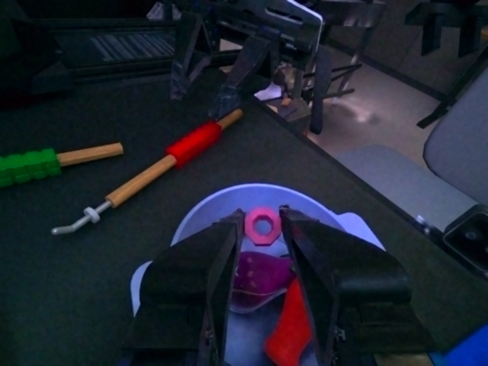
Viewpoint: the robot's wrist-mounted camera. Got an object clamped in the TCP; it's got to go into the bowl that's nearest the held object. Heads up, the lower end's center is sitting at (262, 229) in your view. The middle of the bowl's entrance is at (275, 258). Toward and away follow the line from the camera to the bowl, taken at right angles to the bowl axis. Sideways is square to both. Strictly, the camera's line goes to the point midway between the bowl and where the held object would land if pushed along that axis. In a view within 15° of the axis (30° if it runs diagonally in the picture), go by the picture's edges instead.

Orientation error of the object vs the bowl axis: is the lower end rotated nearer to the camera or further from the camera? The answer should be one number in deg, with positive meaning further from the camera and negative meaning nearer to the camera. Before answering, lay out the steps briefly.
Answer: If it were straight, the object would be seen about 37° from end-on
It's seen about 9° from end-on
Its upper end leans 37 - 9 = 28° nearer to the camera, so its lower end points further from the camera
Answer: 28

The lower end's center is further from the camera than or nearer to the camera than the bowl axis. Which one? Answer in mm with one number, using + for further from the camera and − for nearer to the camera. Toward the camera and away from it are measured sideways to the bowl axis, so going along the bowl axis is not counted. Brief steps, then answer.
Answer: Lower end at (262, 229), bowl at (275, 258)
Gap along the axis ≈ 8.0 mm
Pushed straight in, it lands at (259, 236)
Its miss has a component of 11.7 px further from the camera
Scale that way ≈ 1.4 px/mm
Offset = 11.7 / 1.4 = 8.4 mm
Answer: 8.4

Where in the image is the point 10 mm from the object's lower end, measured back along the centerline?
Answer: (262, 226)

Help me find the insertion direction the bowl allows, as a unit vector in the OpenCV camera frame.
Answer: [-0.19, 0.68, 0.71]

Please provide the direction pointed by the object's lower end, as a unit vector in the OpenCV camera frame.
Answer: [0.06, 0.33, 0.94]
